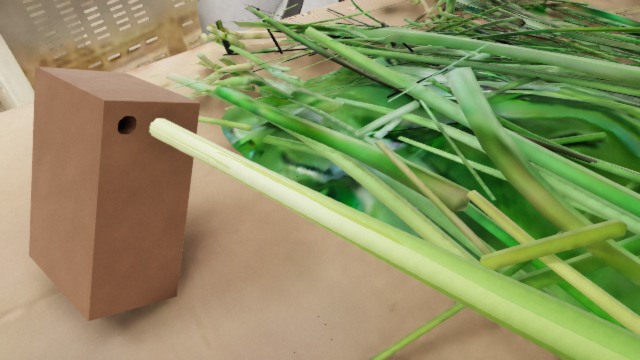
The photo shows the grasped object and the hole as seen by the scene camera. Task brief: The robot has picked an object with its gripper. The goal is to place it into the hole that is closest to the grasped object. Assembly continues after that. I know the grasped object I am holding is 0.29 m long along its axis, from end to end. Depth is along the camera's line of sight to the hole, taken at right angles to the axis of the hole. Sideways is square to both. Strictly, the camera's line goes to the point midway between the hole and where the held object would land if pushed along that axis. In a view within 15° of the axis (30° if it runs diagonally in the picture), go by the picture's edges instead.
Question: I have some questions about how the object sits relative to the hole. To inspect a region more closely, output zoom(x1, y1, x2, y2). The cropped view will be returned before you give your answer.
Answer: zoom(70, 0, 260, 190)
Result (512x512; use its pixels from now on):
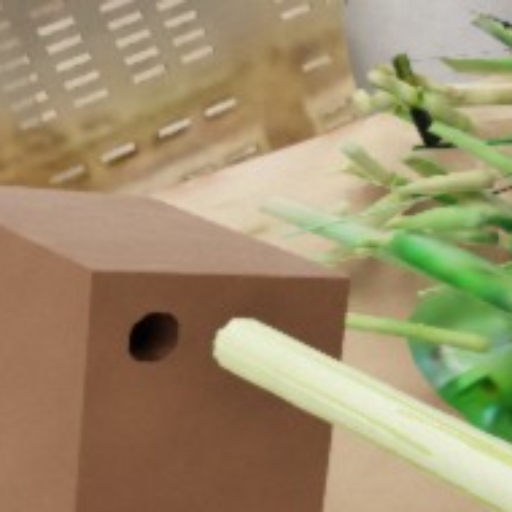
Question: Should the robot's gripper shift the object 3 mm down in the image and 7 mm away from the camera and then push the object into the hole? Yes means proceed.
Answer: Yes. It's already straight, so go ahead.
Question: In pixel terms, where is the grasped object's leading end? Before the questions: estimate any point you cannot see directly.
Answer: [232, 339]
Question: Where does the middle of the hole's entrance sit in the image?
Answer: [154, 337]
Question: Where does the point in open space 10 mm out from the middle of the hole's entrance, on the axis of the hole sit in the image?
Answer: [204, 363]
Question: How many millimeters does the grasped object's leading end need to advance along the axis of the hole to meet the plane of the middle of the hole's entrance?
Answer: 22 mm
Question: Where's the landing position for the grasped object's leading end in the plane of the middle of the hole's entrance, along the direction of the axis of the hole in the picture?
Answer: [112, 280]
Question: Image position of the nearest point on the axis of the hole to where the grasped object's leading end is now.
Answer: [273, 400]
